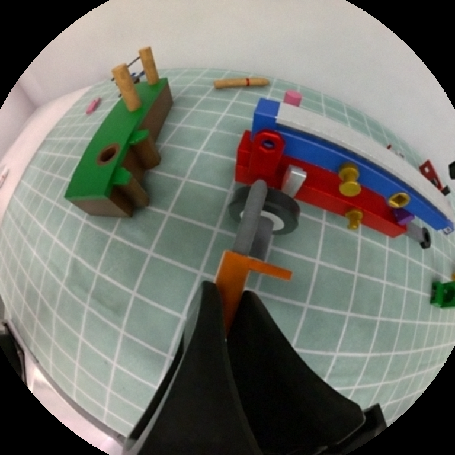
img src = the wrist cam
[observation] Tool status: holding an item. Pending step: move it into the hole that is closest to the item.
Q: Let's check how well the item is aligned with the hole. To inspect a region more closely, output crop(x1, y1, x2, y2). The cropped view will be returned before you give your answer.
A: crop(210, 90, 350, 230)
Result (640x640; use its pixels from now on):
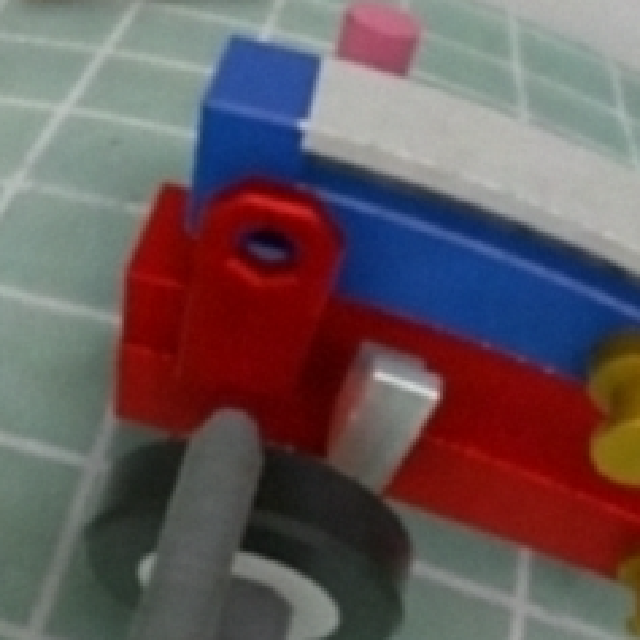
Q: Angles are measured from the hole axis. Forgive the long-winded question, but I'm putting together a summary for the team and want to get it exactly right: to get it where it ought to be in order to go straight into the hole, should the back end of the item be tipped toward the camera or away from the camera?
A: Toward
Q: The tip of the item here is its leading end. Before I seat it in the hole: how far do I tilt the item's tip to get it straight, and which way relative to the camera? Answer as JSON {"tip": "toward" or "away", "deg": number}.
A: {"tip": "away", "deg": 9.1}
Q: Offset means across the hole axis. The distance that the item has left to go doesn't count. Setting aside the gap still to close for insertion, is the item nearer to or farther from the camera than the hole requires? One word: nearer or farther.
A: nearer
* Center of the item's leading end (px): (235, 419)
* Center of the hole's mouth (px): (265, 257)
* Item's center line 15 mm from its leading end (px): (198, 544)
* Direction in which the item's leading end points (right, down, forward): [0.31, -0.94, 0.16]
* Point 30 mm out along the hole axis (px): (217, 434)
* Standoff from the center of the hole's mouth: 29 mm
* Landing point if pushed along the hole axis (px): (280, 246)
